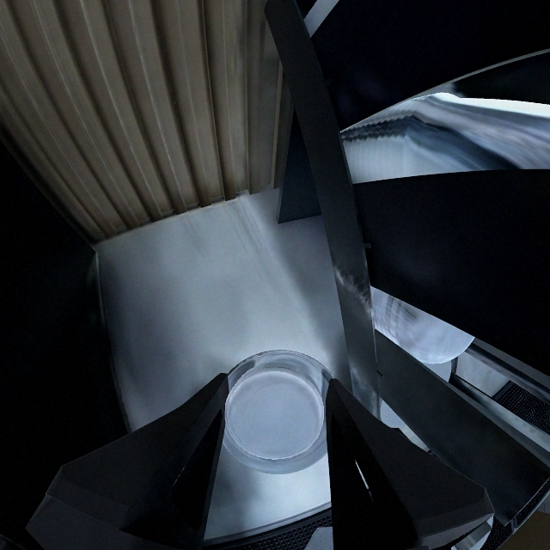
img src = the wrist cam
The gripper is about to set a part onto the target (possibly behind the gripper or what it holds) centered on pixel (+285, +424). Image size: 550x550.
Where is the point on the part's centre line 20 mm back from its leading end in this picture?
[276, 416]
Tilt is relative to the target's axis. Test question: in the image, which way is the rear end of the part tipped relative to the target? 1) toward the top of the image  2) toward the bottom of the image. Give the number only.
2
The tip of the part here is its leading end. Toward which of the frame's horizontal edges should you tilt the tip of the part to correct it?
Toward the bottom edge
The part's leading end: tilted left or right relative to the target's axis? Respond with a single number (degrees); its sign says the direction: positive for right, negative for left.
3
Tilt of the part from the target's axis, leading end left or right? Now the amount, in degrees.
right, 3 deg
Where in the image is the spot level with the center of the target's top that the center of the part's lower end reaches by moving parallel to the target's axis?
[274, 404]
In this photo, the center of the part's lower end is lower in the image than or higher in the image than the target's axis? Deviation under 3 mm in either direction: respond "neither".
higher
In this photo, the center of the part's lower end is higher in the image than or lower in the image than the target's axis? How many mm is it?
higher, 10.2 mm
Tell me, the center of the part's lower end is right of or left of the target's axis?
left
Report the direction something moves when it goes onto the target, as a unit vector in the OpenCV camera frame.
[-0.06, 0.39, 0.92]
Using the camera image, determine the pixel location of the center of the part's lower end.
[276, 406]
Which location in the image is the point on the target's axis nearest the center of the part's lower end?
[287, 427]
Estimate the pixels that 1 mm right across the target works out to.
2.0
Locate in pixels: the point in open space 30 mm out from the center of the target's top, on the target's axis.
[293, 434]
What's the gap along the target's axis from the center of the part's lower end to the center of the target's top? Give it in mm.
Hard to tell from nearly end-on: probably 6 to 22 mm. A side view would settle it.
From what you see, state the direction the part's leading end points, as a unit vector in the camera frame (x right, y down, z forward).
[0.00, 0.27, 0.96]
